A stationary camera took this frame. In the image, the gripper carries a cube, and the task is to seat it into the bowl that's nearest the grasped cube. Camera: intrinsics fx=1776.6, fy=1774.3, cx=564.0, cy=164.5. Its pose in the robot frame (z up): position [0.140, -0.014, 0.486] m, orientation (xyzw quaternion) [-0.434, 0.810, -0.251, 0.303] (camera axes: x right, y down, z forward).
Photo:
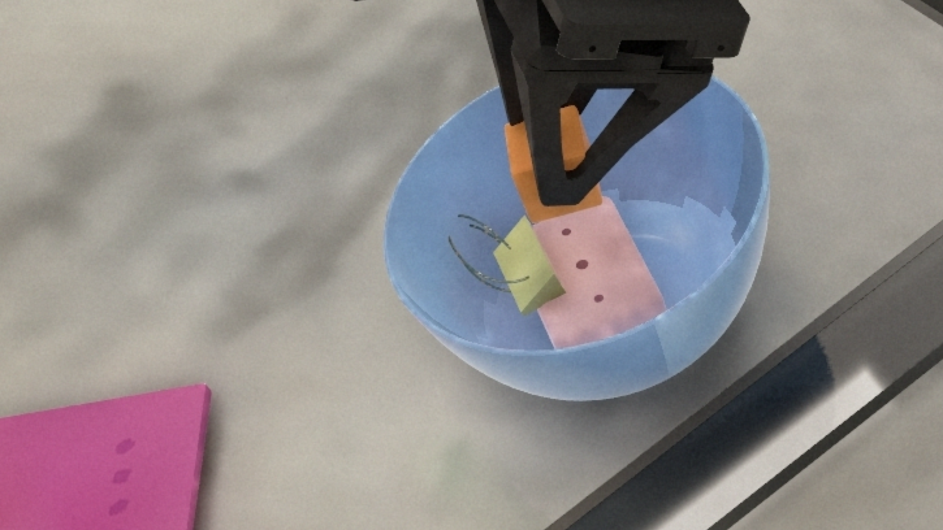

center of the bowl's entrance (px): (571, 193)
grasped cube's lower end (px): (563, 189)
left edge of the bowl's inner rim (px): (391, 267)
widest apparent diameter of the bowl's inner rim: 389 px
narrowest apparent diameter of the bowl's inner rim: 273 px
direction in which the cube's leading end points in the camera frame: [0.25, 0.67, 0.69]
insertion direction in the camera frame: [0.27, 0.67, 0.69]
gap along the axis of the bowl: 2 mm
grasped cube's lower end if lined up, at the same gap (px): (569, 189)
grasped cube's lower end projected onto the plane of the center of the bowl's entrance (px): (564, 193)

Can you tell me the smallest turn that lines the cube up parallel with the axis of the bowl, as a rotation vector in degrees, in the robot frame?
[-1, 1, 0]

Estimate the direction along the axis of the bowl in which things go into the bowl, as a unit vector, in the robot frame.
[0.00, 0.00, -1.00]

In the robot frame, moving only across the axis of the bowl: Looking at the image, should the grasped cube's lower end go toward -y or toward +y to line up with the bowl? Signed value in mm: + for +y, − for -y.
-2

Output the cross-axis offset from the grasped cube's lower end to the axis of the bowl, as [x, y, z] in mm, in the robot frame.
[-1.6, -2.0, 0.0]

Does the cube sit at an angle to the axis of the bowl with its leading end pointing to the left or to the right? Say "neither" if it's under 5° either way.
neither

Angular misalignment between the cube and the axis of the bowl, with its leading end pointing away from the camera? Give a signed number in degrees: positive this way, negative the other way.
0.4

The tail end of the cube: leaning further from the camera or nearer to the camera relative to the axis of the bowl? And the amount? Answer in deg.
0.4° nearer
